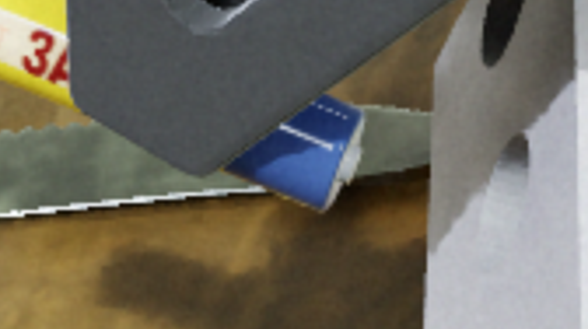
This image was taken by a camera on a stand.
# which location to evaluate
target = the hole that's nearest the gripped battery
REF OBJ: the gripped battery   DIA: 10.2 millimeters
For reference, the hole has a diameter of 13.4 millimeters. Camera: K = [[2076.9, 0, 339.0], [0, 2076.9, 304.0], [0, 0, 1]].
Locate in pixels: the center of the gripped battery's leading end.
[354, 166]
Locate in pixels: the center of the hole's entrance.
[503, 203]
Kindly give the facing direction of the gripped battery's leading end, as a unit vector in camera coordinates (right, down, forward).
[0.92, 0.38, -0.08]
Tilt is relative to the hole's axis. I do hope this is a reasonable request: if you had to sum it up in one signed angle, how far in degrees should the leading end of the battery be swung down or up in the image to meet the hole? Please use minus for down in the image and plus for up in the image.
+8.3°
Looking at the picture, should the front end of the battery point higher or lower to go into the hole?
higher
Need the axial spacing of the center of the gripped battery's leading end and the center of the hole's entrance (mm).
14 mm
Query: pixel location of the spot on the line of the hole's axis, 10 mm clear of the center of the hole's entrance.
[401, 178]
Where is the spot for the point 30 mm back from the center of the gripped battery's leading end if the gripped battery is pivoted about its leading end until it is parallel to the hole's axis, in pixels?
[32, 86]
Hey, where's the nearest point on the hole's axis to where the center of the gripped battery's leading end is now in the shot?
[355, 166]
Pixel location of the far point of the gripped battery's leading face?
[358, 169]
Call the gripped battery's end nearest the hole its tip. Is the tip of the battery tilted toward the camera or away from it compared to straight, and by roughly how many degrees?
Toward the camera, 17.3°
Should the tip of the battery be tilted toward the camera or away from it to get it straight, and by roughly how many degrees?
Away from the camera, 17.3°
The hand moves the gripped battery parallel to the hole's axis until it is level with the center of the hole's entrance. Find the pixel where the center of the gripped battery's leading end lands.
[502, 203]
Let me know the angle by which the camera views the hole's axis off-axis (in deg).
74.0 degrees
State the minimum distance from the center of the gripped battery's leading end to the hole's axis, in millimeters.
0 mm
